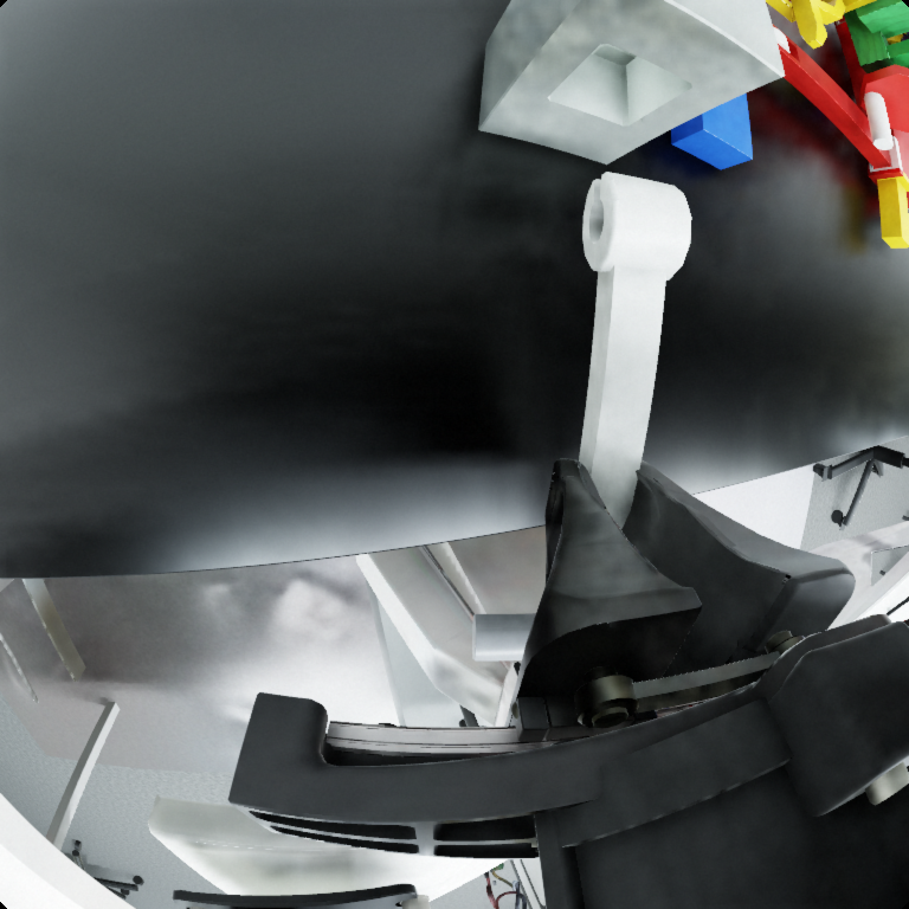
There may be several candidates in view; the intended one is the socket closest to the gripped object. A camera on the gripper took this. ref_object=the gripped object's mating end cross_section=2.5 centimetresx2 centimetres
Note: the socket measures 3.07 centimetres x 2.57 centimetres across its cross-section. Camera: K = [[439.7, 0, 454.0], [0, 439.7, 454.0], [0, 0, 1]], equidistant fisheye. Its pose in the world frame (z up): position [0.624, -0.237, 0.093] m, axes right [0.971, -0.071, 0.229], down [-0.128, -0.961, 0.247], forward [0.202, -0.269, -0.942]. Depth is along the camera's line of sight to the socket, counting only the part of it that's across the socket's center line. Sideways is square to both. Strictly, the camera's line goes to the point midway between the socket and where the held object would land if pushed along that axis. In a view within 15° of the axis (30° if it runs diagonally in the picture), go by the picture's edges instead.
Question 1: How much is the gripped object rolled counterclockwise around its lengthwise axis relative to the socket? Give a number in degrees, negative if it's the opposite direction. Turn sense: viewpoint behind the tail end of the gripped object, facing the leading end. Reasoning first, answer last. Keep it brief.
Across its leading end, its midline runs from [597, 174] to [670, 189]
Matched to the socket, that would run from [601, 172] to [665, 190]
So it's rolled about 13° counterclockwise
=> 13

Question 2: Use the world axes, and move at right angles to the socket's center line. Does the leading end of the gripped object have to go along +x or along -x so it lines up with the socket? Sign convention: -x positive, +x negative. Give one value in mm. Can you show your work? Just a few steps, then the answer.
Move right ≈ -4.2 mm, along [0.82, -0.13, 0.56]
Move farther from the camera ≈ -7.1 mm, along [0.55, -0.09, -0.83]
x: -4.2 × 0.82 + -7.1 × 0.55 = -7.3 mm
=> 7.3

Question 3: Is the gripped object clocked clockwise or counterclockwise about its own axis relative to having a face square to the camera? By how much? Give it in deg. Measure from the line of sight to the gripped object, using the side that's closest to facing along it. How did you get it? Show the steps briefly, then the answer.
Across its leading end, its midline runs from [597, 174] to [670, 189]
Square to the camera, that would run from [595, 178] to [674, 186]
So it's rolled about 23° clockwise
=> 23° clockwise

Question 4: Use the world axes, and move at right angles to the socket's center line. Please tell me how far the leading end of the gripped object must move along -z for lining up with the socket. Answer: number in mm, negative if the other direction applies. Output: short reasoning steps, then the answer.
Move right ≈ -4.2 mm, along [0.82, -0.13, 0.56]
Move farther from the camera ≈ -7.1 mm, along [0.55, -0.09, -0.83]
z: -4.2 × 0.56 + -7.1 × -0.83 = 3.5 mm
=> -3.5

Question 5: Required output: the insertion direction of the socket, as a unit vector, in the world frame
[0.16, 0.99, 0.00]

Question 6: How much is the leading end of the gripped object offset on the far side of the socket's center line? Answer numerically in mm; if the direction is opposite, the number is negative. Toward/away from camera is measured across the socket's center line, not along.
7.1

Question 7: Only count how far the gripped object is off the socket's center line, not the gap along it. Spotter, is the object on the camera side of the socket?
No

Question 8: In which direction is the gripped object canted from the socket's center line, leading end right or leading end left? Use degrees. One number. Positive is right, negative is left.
0

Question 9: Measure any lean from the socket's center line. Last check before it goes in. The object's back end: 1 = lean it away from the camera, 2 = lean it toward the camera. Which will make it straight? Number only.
2

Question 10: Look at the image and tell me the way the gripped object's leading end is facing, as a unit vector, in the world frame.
[0.07, 0.99, 0.13]

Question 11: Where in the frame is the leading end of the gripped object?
[635, 181]

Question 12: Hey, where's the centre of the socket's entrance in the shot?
[617, 90]

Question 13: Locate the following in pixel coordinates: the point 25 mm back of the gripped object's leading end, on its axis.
[631, 276]

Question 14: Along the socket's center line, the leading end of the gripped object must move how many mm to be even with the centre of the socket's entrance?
24.0 mm

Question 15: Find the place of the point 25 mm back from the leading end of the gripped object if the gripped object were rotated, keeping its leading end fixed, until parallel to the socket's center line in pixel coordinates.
[631, 274]

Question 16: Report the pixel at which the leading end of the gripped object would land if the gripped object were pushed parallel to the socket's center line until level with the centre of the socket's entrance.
[634, 105]
